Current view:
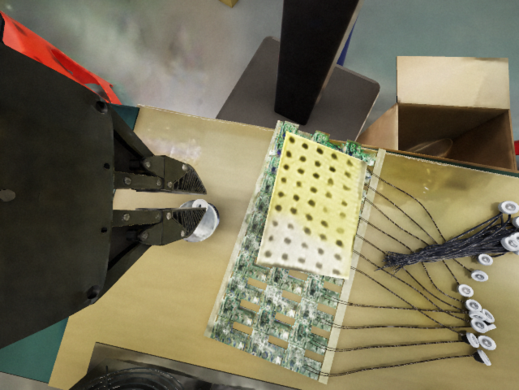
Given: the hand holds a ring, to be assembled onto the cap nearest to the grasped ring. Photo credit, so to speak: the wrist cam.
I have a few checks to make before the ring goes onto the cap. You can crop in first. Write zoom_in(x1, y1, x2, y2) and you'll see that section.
zoom_in(130, 160, 250, 280)
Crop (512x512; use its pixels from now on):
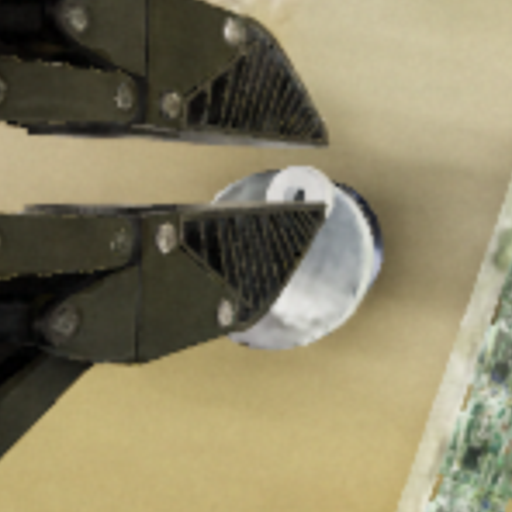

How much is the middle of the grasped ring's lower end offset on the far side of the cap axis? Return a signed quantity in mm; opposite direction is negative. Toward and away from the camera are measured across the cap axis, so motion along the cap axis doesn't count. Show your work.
Leading end at (304, 199), cap at (274, 258)
Gap along the axis ≈ 5.9 mm
Pushed straight on, it lands at (311, 201)
Its miss has a component of 27.0 px to the near side
Scale that way ≈ 3.81 px/mm
Offset = 27.0 / 3.81 = 7.1 mm
=> -7.1

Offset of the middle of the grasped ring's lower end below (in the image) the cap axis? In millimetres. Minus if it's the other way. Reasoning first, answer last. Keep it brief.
Leading end at (304, 199), cap at (274, 258)
Gap along the axis ≈ 5.9 mm
Pushed straight on, it lands at (311, 201)
Its miss has a component of 61.6 px toward the top of the picture
Scale that way ≈ 3.91 px/mm
Offset = 61.6 / 3.91 = 15.8 mm
=> -15.8
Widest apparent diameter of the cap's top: 185 px
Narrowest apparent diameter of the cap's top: 174 px
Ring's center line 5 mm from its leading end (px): (294, 196)
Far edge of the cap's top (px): (187, 247)
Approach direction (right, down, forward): [0.03, 0.15, 0.99]
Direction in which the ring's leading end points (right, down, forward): [0.19, 0.17, 0.97]
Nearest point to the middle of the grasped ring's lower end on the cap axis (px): (265, 258)
